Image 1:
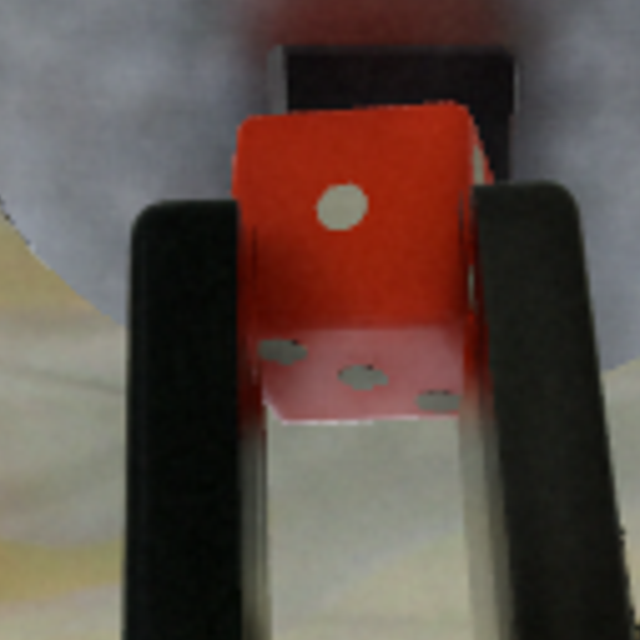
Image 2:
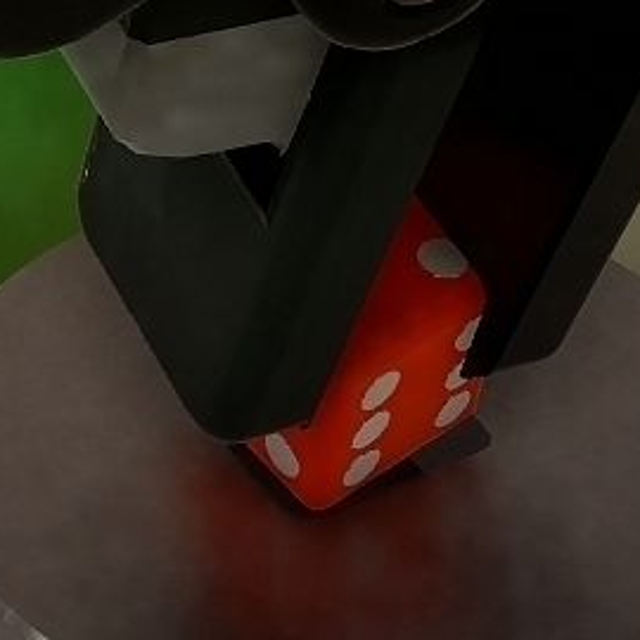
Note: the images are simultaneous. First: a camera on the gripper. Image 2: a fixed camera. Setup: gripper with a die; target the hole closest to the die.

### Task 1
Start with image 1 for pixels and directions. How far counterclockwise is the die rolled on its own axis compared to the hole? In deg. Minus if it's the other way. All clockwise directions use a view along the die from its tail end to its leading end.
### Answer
10
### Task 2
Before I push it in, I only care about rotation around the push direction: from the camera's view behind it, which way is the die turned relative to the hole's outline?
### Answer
Counterclockwise
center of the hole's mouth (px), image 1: [393, 134]
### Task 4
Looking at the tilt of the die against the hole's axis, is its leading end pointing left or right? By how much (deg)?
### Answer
0°
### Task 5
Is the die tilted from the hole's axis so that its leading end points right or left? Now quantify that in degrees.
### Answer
0°
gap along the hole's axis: 2.3 mm
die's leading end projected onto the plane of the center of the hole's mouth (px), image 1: [378, 136]
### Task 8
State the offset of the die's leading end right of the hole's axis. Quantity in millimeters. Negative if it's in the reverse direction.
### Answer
-1.0
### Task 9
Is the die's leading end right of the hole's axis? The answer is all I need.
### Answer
no
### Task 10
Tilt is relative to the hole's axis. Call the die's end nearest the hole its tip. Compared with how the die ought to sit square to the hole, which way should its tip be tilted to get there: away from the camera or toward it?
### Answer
Away from the camera
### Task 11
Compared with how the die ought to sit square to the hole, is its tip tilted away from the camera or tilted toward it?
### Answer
Toward it
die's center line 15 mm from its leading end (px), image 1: [362, 369]
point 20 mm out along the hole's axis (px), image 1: [379, 368]
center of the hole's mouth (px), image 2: [331, 411]
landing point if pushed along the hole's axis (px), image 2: [320, 417]
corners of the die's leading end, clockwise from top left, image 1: [234, 108], [468, 92], [510, 210], [293, 223]
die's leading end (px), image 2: [320, 391]
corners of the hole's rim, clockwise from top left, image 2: [170, 381], [363, 312], [502, 443], [294, 524]
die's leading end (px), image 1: [376, 160]
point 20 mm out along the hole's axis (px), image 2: [332, 173]
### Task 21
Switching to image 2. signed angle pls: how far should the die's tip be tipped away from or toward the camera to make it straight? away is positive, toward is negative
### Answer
-13°
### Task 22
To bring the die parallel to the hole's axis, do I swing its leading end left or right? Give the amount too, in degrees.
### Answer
right, 7°
